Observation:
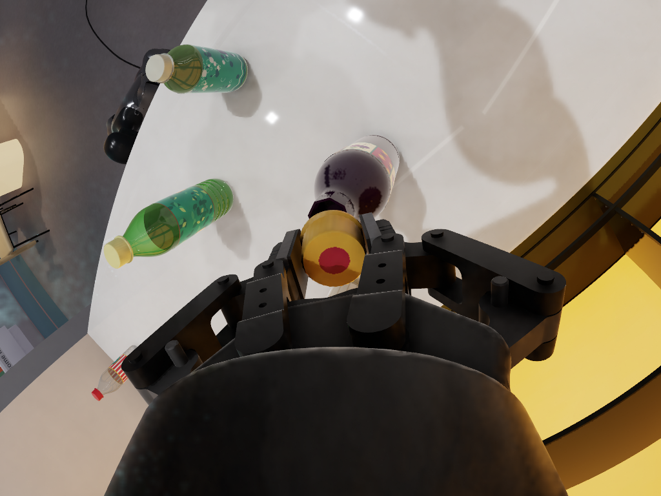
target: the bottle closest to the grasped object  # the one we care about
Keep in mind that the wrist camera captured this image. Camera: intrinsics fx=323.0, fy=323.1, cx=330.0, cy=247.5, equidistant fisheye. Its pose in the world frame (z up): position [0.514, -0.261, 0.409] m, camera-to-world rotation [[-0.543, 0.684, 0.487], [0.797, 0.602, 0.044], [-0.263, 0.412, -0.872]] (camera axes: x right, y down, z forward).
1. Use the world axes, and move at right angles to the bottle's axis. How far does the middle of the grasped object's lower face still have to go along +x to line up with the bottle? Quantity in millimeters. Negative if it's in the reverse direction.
7

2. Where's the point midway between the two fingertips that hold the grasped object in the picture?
[333, 243]

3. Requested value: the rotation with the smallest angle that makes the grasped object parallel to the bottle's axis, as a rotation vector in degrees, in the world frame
[16, 7, 0]

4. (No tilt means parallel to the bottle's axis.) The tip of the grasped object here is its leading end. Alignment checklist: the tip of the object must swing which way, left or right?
right

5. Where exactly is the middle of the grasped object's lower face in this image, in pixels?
[332, 240]

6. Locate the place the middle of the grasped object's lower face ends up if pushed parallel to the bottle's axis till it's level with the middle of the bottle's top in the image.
[347, 218]

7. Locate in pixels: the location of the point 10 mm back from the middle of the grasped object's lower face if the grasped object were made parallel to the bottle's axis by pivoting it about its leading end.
[327, 248]

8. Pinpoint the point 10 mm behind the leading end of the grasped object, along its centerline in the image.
[333, 250]

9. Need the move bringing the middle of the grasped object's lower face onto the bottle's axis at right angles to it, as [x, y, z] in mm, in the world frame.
[7.3, -8.9, 0.0]

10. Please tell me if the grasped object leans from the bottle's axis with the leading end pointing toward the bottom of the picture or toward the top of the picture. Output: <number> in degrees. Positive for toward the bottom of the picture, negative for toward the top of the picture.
-3

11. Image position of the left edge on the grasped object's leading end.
[299, 241]

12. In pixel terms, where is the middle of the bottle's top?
[328, 218]

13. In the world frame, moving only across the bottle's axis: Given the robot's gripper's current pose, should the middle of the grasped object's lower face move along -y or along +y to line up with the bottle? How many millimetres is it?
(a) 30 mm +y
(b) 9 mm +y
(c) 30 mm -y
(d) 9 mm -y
d

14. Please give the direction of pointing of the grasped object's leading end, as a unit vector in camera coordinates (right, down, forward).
[-0.03, -0.47, 0.88]
